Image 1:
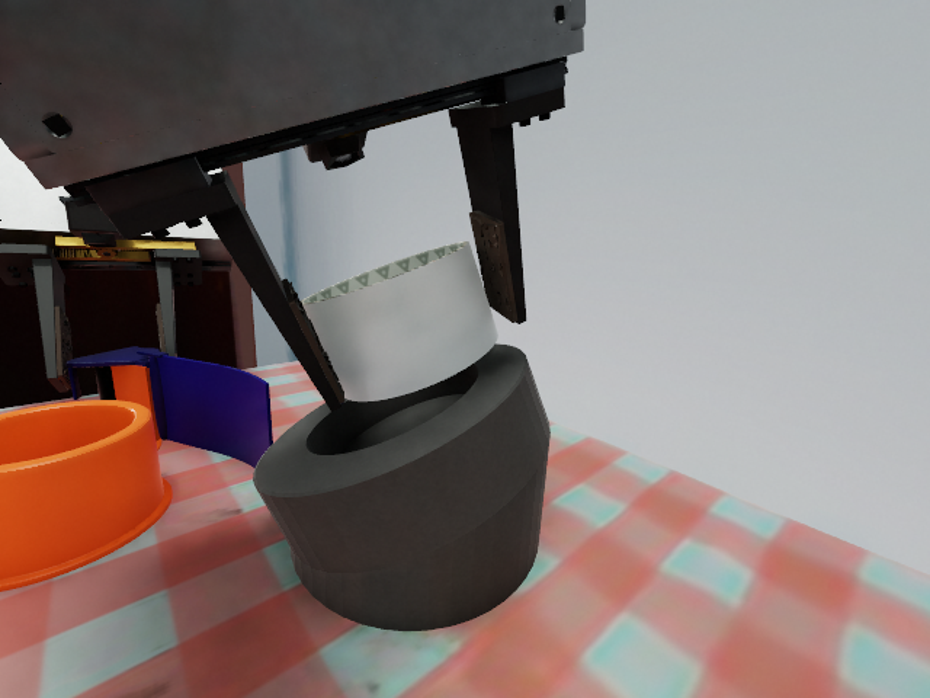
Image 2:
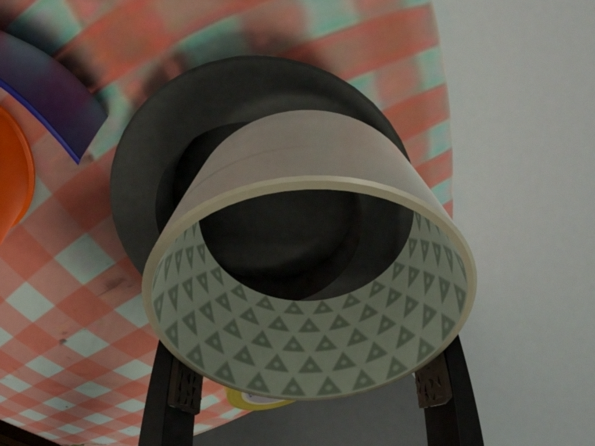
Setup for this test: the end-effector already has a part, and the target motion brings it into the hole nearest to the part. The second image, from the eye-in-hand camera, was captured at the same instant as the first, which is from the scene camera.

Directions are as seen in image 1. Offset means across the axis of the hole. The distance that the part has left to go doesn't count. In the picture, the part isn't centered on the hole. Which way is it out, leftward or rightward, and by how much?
Rightward, 19.0 mm

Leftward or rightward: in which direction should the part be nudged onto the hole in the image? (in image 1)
Leftward

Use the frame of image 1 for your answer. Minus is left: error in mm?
19.0 mm

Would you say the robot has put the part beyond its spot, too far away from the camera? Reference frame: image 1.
Yes

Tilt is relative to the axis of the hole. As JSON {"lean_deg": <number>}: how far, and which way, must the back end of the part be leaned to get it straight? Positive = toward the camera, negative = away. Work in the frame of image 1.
{"lean_deg": -4}

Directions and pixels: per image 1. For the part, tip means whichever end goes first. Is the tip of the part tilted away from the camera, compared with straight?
Yes
